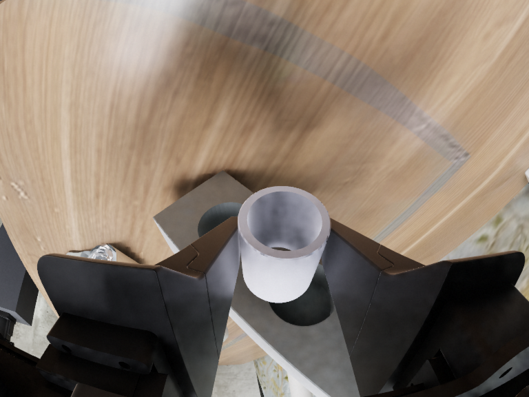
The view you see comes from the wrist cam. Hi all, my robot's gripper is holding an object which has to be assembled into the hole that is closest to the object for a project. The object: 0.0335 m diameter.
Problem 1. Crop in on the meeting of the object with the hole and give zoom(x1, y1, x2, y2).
zoom(170, 160, 380, 370)
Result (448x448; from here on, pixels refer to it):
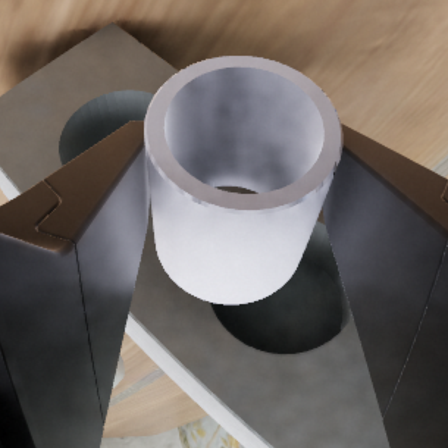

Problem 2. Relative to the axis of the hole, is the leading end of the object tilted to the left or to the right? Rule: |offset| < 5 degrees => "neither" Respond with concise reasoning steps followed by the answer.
Leading end at (229, 235)
30 mm back along its center line: (240, 161)
If it were straight, that would be at (231, 163)
The difference has a component of 8.6 px to the right
At about 5.51 px/mm, that's 8.6 / 5.51 = 1.6 mm
Its back end leans asin(1.6 / 30) = 3° that way, so its leading end points to the left
Answer: neither

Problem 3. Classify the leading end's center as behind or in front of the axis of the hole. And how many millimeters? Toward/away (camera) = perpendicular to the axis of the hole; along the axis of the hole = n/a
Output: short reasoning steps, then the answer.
Leading end at (229, 235), hole at (284, 280)
Gap along the axis ≈ 18.9 mm
Pushed straight in, it lands at (229, 267)
Its miss has a component of 5.8 px away from the viewer
Scale that way ≈ 3.61 px/mm
Offset = 5.8 / 3.61 = 1.6 mm
Answer: Behind, 1.6 mm

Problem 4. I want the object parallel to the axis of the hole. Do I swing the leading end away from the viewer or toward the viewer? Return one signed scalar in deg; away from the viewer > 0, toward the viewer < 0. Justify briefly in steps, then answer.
Leading end at (229, 235)
30 mm back along its center line: (240, 161)
If it were straight, that would be at (231, 163)
The difference has a component of 3.5 px away from the viewer
At about 4.62 px/mm, that's 3.5 / 4.62 = 0.8 mm
Its back end leans asin(0.8 / 30) = 2° that way, so its leading end points toward the viewer
Answer: 2
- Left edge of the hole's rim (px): (208, 270)
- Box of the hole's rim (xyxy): [207, 213, 360, 354]
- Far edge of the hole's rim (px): (291, 213)
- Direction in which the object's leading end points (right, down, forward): [-0.02, 0.67, 0.74]
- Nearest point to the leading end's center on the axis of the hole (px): (292, 249)
